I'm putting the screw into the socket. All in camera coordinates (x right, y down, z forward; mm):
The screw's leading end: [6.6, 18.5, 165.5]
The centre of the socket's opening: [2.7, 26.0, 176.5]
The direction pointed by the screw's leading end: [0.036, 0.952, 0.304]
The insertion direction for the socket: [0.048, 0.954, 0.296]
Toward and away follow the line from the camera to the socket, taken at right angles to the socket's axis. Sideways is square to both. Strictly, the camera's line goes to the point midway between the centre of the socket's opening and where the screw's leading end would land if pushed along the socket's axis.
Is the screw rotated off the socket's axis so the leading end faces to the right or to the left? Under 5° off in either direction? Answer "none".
none

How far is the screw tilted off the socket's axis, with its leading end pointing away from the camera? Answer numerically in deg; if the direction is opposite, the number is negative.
0

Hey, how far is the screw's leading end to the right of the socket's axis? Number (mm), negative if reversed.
+4.5

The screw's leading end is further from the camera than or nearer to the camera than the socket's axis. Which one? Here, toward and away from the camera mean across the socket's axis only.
nearer
